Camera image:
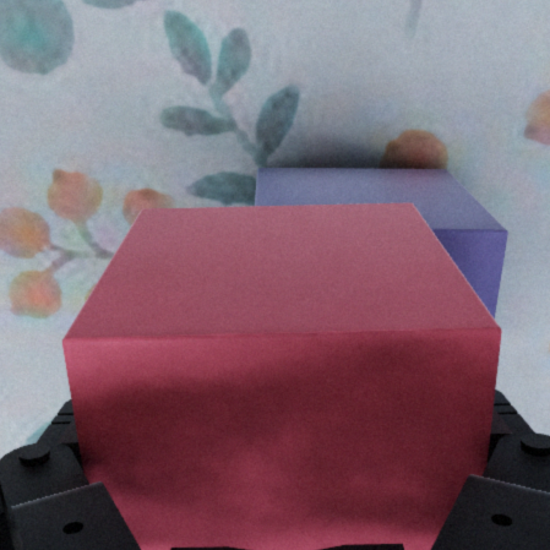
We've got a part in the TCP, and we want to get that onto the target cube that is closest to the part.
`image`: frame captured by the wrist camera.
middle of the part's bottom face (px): (279, 327)
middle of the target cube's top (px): (371, 341)
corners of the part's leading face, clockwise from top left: (140, 208), (414, 200), (401, 431), (164, 436)
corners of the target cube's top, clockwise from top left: (252, 224), (511, 228), (476, 442), (250, 439)
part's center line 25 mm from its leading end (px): (281, 375)
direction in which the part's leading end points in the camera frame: [0.01, -0.37, 0.93]
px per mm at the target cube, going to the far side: 3.0
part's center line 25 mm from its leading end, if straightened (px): (281, 375)
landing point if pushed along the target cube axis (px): (279, 310)
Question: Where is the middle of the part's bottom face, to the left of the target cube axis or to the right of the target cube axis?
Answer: left
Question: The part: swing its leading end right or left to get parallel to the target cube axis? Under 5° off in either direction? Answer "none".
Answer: none
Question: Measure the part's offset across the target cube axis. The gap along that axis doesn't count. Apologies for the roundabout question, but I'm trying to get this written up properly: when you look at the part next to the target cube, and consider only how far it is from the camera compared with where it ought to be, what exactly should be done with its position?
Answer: Move it farther from the camera
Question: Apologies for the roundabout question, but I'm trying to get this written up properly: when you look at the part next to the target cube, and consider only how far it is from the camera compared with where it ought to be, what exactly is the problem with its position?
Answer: It's too close to the camera
